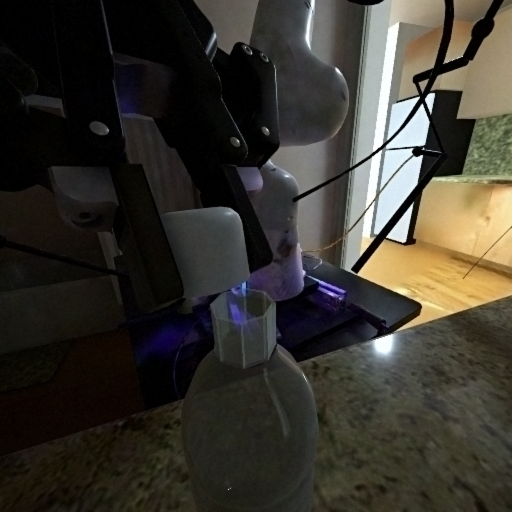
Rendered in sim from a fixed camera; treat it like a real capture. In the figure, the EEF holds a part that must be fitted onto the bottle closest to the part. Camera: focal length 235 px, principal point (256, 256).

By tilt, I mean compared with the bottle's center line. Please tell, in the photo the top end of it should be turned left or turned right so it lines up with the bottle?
right
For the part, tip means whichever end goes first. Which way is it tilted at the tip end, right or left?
right
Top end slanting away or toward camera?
away
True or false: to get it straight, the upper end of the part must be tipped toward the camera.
True
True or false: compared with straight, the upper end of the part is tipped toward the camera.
False
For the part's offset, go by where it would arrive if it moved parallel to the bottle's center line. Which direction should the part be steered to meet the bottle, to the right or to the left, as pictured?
It should be steered to the right.
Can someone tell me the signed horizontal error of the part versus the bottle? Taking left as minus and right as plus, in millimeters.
-11.4 mm
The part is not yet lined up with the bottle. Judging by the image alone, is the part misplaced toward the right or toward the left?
Toward the left
